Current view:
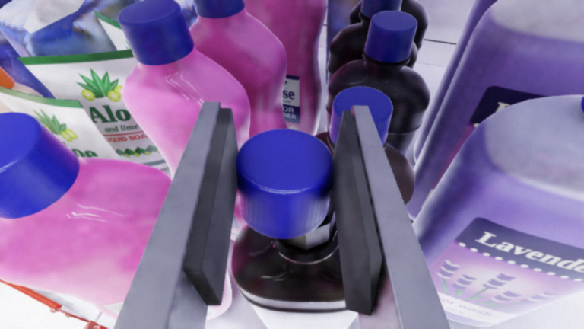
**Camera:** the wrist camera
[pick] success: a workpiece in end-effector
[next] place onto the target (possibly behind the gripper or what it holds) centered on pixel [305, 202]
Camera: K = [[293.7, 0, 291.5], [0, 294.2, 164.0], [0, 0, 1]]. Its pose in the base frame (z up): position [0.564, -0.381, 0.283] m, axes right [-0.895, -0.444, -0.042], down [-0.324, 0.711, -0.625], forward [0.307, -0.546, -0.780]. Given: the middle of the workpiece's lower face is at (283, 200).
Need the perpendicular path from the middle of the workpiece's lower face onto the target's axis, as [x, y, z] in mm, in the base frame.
[-3.7, -8.0, 0.0]
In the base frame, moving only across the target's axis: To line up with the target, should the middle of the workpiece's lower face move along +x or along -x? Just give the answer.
-x
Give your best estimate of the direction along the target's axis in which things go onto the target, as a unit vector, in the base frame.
[0.00, 0.00, -1.00]
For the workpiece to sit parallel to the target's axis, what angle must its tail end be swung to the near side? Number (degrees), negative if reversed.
8
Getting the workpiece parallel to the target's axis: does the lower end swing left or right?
right
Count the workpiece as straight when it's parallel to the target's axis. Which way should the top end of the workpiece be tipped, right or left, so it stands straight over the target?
It should be tipped left.
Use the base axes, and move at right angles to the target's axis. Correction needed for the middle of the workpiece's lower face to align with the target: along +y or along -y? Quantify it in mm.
-y, 8.0 mm
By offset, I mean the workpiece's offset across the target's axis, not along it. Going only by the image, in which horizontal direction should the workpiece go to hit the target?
Rightward
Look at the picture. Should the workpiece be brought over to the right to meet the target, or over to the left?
right
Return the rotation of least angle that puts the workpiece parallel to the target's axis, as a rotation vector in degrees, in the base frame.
[-9, 1, 0]
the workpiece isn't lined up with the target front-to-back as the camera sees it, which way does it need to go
back, away from the camera
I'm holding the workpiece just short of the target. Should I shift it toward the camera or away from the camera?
I should shift it away from the camera.
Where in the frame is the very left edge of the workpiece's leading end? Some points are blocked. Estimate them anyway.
(238, 200)
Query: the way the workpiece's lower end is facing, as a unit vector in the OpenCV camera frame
[-0.04, 0.73, 0.68]
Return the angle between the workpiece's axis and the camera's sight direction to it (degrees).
40 degrees
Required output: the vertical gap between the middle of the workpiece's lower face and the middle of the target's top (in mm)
10.4 mm
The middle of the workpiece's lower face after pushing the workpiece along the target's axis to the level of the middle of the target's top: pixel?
(285, 216)
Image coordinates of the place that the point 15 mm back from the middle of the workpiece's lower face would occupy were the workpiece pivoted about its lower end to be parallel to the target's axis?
(280, 172)
